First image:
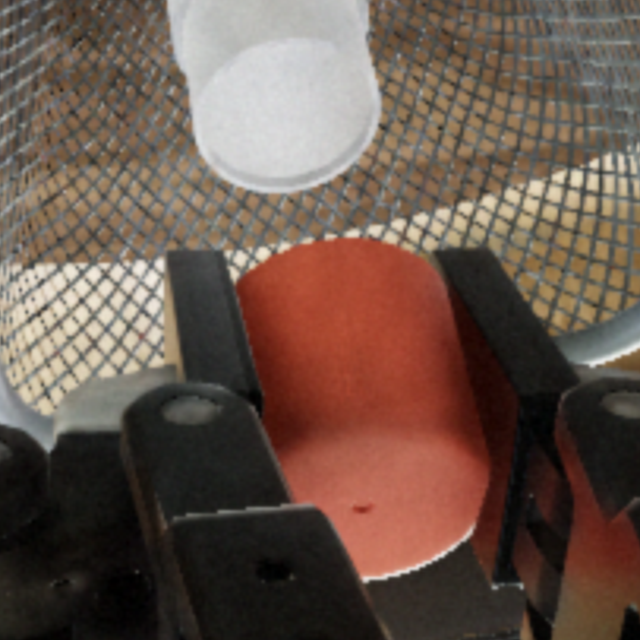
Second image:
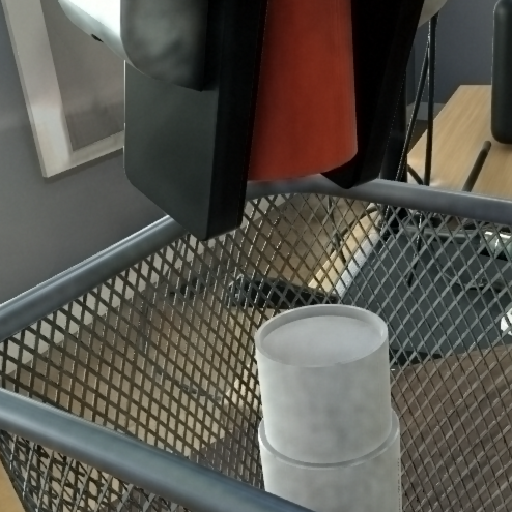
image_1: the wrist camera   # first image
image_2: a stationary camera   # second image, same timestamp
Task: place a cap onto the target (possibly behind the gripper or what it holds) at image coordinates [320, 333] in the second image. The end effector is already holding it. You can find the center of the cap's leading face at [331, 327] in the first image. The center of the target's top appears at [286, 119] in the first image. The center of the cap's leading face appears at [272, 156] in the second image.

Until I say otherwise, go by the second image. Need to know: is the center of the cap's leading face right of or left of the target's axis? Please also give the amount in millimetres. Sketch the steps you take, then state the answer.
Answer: Leading end at [272, 156], target at [320, 333]
Gap along the axis ≈ 30.7 mm
Pushed straight on, it lands at [289, 327]
Its miss has a component of 30.4 px left
Scale that way ≈ 5.74 px/mm
Offset = 30.4 / 5.74 = 5.3 mm
=> left, 5.3 mm
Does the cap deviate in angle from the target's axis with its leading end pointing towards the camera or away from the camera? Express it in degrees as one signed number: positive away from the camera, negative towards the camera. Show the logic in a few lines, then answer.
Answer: Leading end at [272, 156]
10 mm back along its center line: [267, 91]
If it were straight, that would be at [266, 91]
The difference has a component of 0.1 px away from the camera
At about 1.36 px/mm, that's 0.1 / 1.36 = 0.1 mm
Its tail end leans asin(0.1 / 10) = 1° that way, so its leading end points towards the camera
=> -1
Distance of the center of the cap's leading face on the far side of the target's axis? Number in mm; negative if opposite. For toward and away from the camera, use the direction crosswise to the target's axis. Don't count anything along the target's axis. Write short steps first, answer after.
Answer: The second image: leading end at [272, 156], target at [320, 333]
The first image: leading end at [331, 327], target at [286, 119]
Let g be the gap along the axis, d the offset away from the second image's camera, and s the offset to the right in the second image
s ≈ -5.3 mm
In the second image it looks 28.5 mm out along the axis: 0.88 g + 0.47 d + 0.01 s = 28.5
In the first image it looks 0.4 mm across the axis (right is positive): -0.82 d - 0.57 s = 0.4
Solving: g = 30.7 mm, d = 3.2 mm
=> 3.2
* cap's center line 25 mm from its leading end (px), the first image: [362, 500]
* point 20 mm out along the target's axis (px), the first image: [307, 225]
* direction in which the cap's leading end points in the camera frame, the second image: [0.07, 0.88, 0.47]
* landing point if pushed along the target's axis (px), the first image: [297, 157]
